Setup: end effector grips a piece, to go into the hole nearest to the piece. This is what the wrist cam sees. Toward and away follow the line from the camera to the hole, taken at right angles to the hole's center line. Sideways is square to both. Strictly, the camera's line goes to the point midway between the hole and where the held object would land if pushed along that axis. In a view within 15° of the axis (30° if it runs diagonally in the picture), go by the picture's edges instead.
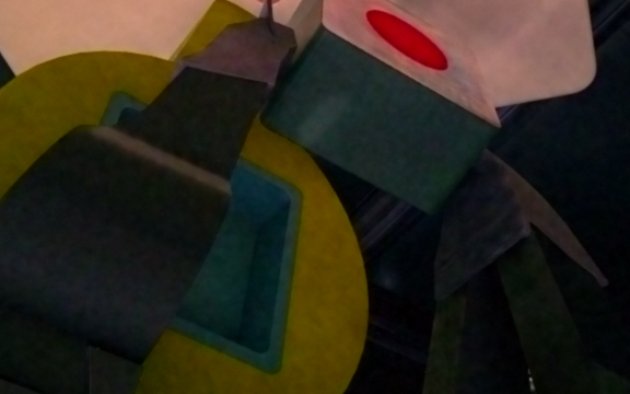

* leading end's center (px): (347, 126)
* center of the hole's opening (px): (192, 223)
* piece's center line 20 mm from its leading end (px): (403, 45)
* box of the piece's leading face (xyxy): [256, 44, 434, 220]
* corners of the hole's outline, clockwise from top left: (124, 103), (291, 194), (267, 357), (60, 262)
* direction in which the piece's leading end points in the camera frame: [-0.54, 0.78, 0.32]
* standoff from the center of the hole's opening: 2.28 cm
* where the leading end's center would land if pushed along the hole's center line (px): (282, 190)
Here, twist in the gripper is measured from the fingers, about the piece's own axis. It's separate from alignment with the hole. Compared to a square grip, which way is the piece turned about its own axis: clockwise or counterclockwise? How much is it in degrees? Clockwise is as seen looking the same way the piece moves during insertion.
clockwise, 2 degrees
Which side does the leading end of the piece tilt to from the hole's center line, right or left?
right
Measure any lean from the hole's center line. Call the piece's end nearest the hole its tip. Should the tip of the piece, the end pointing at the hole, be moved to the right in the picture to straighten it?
No
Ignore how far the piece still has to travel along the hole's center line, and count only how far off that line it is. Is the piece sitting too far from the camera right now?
Yes
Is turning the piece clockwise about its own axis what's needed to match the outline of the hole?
no
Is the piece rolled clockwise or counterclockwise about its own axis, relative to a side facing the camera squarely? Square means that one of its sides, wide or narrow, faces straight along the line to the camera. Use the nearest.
counterclockwise
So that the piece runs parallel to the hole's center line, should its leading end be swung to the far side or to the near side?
far side
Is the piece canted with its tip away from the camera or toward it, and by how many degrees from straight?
Tip toward the camera, 11°
